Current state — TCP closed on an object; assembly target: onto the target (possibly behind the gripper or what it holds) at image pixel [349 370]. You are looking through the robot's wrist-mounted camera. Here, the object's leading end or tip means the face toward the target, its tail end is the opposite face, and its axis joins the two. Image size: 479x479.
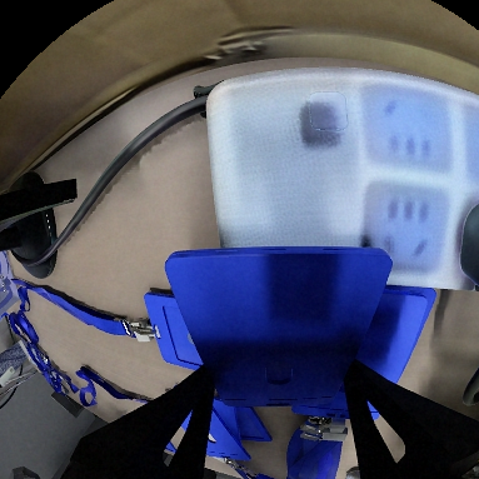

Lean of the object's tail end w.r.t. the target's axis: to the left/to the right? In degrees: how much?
12° right
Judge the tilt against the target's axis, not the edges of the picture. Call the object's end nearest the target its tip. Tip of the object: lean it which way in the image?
Right
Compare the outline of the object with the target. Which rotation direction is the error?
Clockwise
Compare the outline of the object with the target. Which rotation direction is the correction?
Counterclockwise
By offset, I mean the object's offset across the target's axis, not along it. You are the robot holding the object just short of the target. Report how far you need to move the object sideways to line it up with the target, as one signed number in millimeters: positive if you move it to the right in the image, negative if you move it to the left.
+37.4 mm
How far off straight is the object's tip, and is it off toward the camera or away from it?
15°, toward the camera
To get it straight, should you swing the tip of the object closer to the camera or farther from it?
farther
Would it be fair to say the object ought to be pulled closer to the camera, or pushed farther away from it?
pushed
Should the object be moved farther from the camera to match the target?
Yes
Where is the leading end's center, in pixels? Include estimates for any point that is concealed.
[278, 355]
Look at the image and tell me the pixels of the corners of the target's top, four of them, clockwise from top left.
[298, 283], [430, 296], [377, 421], [290, 413]
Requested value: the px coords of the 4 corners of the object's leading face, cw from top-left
[165, 251], [391, 247], [330, 397], [224, 400]
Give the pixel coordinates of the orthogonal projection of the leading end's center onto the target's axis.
[350, 406]
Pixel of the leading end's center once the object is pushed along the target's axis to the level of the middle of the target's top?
[289, 321]
